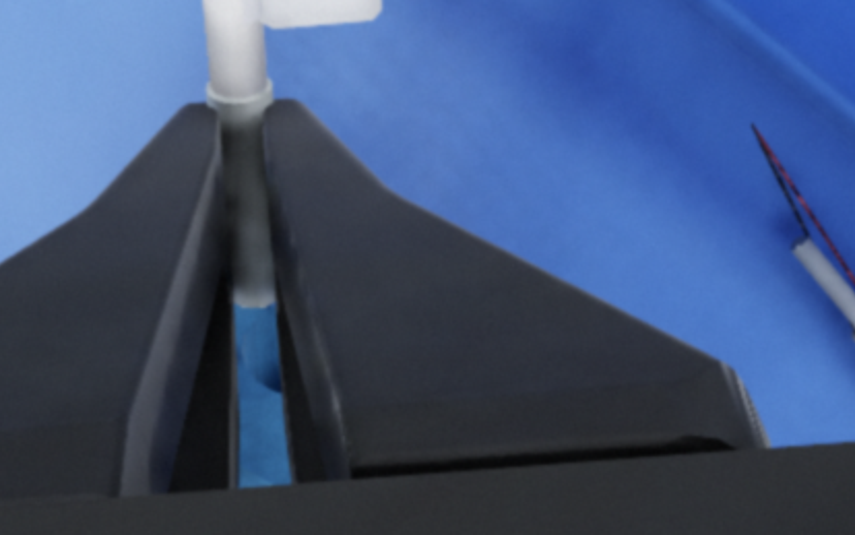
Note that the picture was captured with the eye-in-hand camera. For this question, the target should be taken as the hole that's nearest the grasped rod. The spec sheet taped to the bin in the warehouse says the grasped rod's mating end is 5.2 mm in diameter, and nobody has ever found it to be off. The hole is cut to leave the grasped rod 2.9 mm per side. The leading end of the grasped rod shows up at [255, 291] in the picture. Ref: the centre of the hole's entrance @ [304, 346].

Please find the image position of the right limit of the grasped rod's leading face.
[286, 289]
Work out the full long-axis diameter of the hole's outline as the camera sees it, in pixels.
124 px
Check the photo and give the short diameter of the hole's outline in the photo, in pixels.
96 px
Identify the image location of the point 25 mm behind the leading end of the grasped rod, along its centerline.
[235, 31]
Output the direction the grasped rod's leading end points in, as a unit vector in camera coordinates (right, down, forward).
[0.03, 0.85, 0.53]
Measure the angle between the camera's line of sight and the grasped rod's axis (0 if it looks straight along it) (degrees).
54°
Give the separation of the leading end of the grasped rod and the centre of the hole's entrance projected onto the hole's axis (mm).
11.8 mm
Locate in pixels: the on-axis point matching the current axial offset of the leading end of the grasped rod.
[299, 257]
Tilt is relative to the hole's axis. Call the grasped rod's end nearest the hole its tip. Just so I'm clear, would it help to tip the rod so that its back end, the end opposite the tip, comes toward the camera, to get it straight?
Yes
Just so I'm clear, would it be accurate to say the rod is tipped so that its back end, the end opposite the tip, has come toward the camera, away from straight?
No
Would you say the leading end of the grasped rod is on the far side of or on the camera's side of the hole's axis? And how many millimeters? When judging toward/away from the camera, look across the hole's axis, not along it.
camera's side, 3.4 mm
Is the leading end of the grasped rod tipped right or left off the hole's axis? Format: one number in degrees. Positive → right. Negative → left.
0
